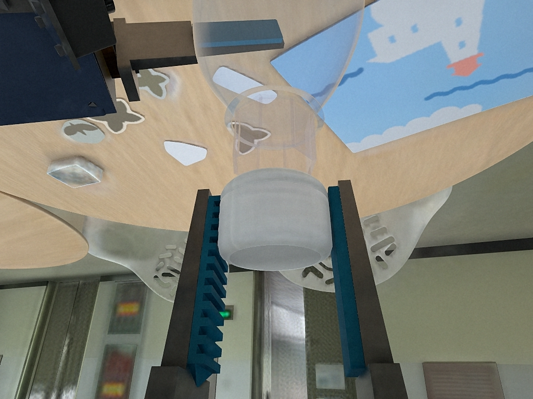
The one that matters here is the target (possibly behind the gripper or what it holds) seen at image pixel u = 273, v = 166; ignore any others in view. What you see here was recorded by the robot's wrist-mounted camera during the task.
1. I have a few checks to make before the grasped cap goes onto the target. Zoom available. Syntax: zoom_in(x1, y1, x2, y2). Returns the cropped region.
zoom_in(150, 80, 350, 280)
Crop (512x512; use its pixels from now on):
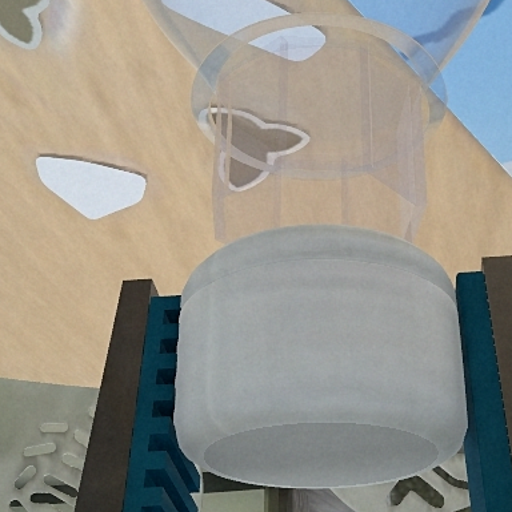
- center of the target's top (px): [317, 222]
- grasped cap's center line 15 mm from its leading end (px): [319, 401]
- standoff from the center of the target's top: 7.8 mm
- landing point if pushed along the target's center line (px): [317, 230]
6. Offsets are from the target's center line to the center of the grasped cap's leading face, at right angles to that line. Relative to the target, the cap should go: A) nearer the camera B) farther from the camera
A
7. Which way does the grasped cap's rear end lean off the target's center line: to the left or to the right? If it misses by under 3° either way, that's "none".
none
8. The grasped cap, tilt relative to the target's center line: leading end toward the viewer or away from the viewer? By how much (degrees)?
1° away
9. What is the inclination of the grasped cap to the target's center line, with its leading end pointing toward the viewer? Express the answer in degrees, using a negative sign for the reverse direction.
-1
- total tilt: 1°
